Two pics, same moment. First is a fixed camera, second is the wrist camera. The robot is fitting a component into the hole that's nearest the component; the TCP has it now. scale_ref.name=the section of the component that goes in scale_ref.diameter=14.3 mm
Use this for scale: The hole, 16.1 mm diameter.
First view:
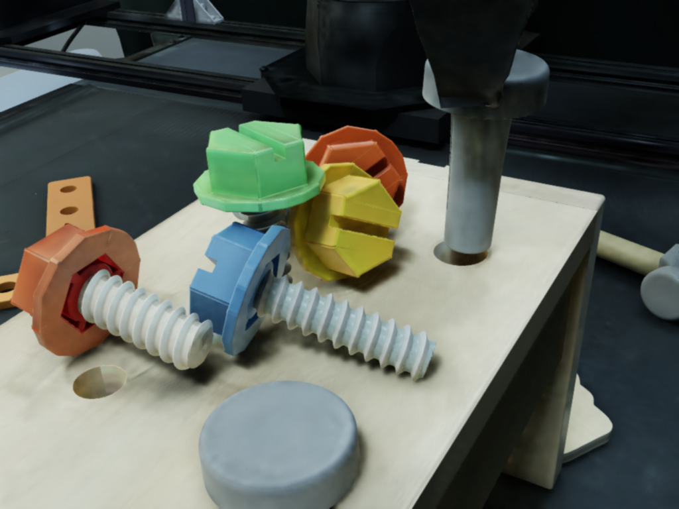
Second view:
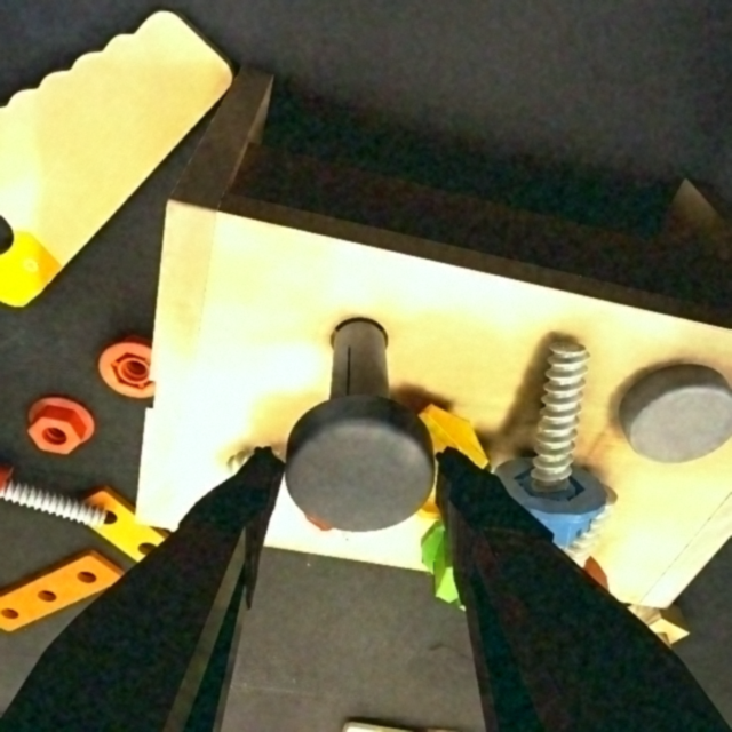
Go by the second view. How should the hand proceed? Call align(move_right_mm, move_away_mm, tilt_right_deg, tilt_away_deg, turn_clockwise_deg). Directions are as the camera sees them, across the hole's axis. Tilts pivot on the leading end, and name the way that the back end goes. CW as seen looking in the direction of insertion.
align(-0.1, 1.9, 0, 3, 0)
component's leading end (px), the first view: (467,242)
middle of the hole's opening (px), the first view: (460,251)
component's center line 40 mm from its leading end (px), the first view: (481,115)
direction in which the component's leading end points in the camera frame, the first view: [-0.01, 0.85, 0.52]
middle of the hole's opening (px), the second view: (359,341)
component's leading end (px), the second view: (359,342)
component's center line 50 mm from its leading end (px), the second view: (359,466)
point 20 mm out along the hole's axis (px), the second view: (359,386)
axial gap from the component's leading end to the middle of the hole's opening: 3.4 mm
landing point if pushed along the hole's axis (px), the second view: (359,335)
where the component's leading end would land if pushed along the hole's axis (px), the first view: (466,252)
